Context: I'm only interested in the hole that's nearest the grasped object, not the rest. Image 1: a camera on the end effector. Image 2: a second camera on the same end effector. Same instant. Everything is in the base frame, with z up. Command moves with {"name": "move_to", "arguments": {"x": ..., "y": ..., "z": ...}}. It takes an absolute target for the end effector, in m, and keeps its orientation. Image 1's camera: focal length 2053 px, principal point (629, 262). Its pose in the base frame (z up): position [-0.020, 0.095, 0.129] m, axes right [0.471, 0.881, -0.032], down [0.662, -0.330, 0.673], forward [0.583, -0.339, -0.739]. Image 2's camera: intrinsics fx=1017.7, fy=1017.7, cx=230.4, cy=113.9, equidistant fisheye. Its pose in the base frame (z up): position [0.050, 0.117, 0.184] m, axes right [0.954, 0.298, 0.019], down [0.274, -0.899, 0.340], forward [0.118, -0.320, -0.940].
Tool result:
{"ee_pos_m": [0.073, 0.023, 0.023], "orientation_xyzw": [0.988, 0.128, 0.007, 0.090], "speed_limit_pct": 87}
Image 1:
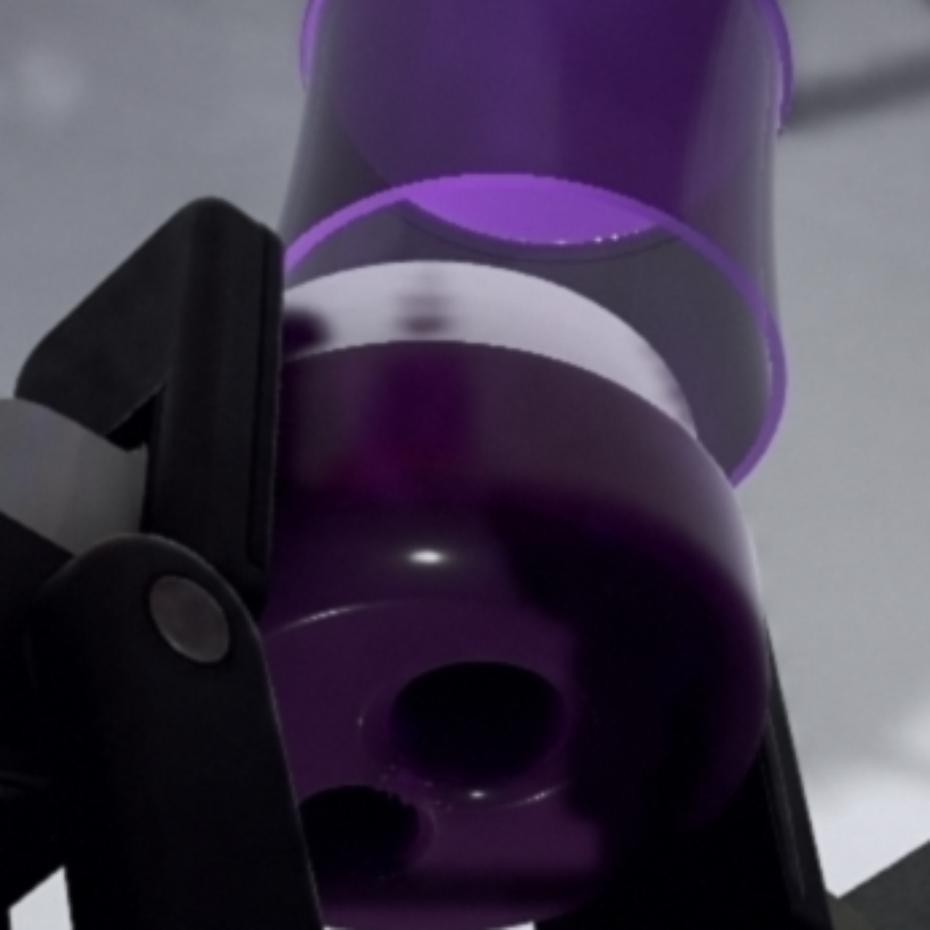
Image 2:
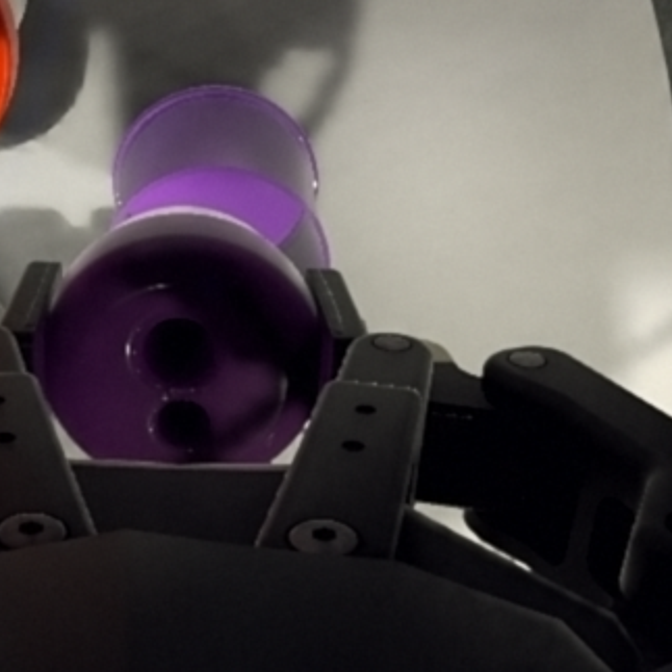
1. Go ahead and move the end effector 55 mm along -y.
{"name": "move_to", "arguments": {"x": 0.073, "y": -0.032, "z": 0.023}}
